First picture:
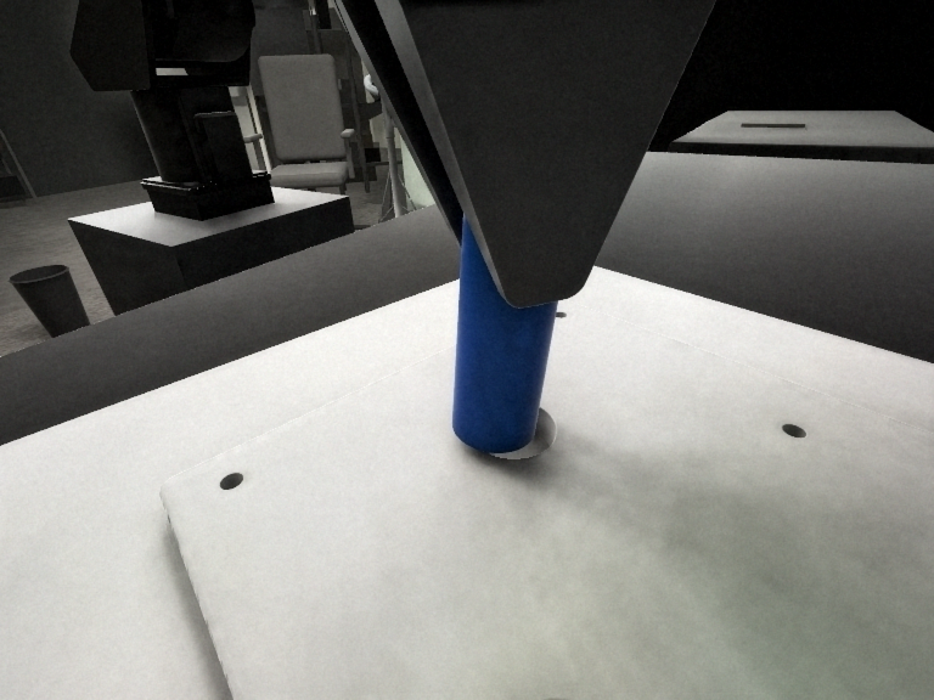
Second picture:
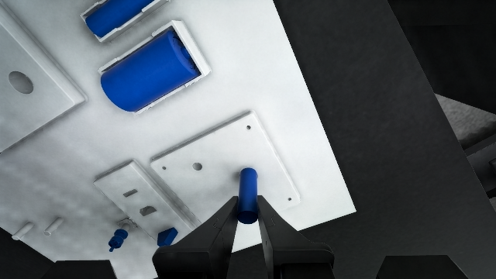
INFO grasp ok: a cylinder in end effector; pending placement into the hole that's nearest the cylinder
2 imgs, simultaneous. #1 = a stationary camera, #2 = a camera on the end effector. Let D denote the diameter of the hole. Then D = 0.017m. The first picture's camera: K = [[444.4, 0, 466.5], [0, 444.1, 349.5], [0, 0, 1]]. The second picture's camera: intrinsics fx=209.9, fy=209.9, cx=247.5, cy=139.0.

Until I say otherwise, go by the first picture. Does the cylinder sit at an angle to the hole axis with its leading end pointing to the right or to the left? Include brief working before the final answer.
Leading end at x=493, y=426
20 mm back along its center line: x=503, y=334
If it were straight, that would be at x=493, y=335
The difference has a component of 10.8 px to the right
At about 5.89 px/mm, that's 10.8 / 5.89 = 1.8 mm
Its rear end leans asin(1.8 / 20) = 5° that way, so its leading end points to the left
So: left

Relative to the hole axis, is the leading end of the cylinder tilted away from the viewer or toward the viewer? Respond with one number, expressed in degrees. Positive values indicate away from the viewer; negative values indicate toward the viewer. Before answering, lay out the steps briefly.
If it were straight, the cylinder would be seen about 49° from end-on
It's seen about 51° from end-on
Its rear end leans 51 - 49 = 2° away from the viewer, so its leading end points toward the viewer
So: -2

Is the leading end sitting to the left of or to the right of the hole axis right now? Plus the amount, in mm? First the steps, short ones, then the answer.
Leading end at x=493, y=426, hole at x=511, y=426
Gap along the axis ≈ 1.1 mm
Pushed straight in, it lands at x=493, y=430
Its miss has a component of 18.1 px to the left
Scale that way ≈ 5.14 px/mm
Offset = 18.1 / 5.14 = 3.5 mm
So: 3.5 mm left

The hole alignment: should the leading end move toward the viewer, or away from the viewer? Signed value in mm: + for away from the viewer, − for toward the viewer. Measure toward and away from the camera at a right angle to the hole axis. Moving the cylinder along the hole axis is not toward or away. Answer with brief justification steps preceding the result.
The first picture: leading end at x=493, y=426, hole at x=511, y=426
The second picture: leading end at x=248, y=173, hole at x=248, y=176
Let g be the gap along the axis, d the offset away from the first picture's camera, and s the offset to the right in the first picture
s ≈ -3.5 mm
In the first picture it looks -0.1 mm out along the axis: 0.76 g + 0.65 d + 0.02 s = -0.1
In the second picture it looks -0.2 mm across the axis (right is positive): 0.95 d - 0.3 s = -0.2
Solving: g = 1.1 mm, d = -1.3 mm
So: +1.3
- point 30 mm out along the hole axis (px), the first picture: x=514, y=283
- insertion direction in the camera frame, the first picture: [0.03, 0.86, 0.52]
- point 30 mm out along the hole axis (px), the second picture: x=248, y=198
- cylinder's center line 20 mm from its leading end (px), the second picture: x=248, y=189
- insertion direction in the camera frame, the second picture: [0.01, -0.46, 0.89]
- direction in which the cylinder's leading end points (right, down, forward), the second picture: [0.02, -0.54, 0.84]
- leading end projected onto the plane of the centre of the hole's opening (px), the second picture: x=248, y=173

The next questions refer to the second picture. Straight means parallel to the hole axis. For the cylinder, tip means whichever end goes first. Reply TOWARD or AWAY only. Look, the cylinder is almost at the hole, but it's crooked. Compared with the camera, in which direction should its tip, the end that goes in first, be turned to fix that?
AWAY

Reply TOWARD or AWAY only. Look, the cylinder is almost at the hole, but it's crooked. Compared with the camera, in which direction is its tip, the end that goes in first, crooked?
TOWARD
